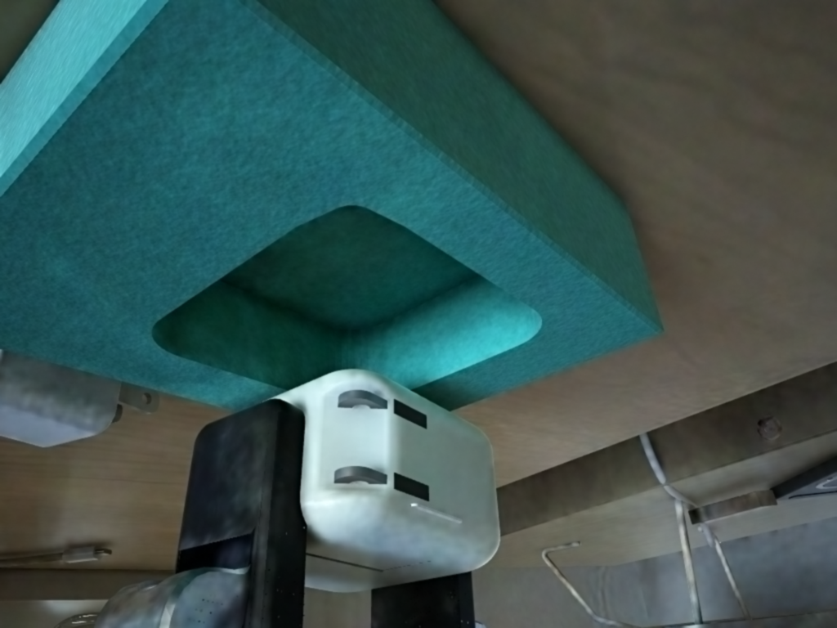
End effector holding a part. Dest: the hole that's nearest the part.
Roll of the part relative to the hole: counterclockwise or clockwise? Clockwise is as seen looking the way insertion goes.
Clockwise
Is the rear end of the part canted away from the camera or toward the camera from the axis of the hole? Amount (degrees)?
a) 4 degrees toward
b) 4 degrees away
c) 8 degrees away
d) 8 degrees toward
a
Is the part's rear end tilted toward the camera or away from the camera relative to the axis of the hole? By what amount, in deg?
Toward, 4 degrees
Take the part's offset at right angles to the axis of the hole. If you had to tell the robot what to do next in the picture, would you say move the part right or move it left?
I'd say move it right.
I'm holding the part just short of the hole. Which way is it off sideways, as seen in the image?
Left.
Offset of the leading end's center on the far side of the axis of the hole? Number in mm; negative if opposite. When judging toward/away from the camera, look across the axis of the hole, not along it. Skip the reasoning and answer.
34
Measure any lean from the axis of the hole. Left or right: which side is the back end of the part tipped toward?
Left
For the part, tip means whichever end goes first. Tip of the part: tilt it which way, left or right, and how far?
3° to the left
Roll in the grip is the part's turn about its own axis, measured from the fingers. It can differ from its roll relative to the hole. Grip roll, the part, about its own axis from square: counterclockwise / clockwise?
Counterclockwise
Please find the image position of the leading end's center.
[352, 422]
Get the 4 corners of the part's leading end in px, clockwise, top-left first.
[209, 417], [357, 353], [488, 426], [349, 469]
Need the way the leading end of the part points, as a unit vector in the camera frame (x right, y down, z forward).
[-0.02, -0.84, 0.55]
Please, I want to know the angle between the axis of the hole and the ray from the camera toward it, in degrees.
62 degrees
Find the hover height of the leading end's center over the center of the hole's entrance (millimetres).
3 mm
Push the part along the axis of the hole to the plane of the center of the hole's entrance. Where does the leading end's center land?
[352, 410]
